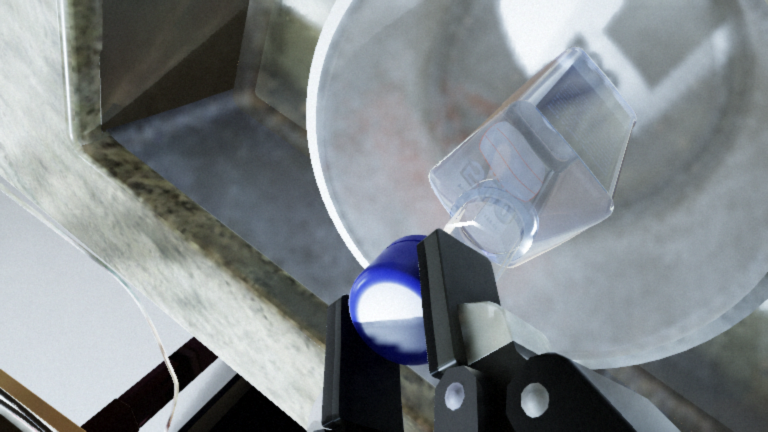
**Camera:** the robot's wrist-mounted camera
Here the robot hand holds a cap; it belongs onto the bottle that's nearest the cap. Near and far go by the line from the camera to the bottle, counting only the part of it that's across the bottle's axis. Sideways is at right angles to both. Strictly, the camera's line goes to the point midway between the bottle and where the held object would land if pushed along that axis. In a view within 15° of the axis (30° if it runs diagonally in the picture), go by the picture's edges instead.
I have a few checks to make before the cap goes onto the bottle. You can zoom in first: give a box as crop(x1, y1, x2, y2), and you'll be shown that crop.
crop(330, 192, 570, 432)
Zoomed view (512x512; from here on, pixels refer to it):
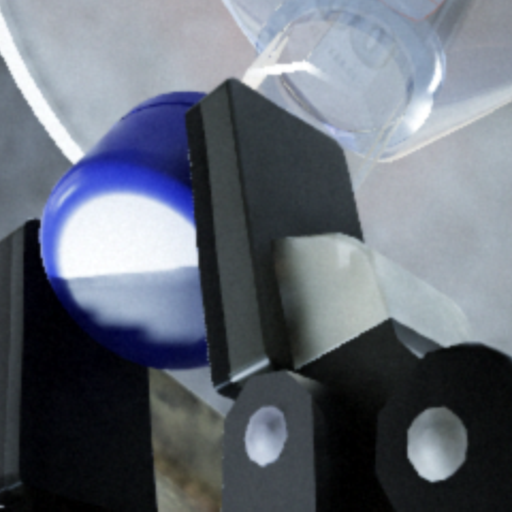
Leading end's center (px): (202, 194)
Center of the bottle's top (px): (301, 132)
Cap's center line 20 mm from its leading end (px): (145, 266)
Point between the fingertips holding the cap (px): (165, 190)
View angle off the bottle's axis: 38°
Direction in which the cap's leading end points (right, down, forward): [0.43, -0.33, 0.84]
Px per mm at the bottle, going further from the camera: 4.9
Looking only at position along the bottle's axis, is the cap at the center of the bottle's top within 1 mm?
No
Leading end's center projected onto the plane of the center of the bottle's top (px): (267, 107)
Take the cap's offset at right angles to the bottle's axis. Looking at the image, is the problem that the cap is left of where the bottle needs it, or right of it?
It's left of it.
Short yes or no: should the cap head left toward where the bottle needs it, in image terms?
No
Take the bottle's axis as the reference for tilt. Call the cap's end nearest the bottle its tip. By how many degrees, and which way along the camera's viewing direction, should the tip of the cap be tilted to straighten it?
9° toward the camera
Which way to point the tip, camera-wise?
Toward the camera.
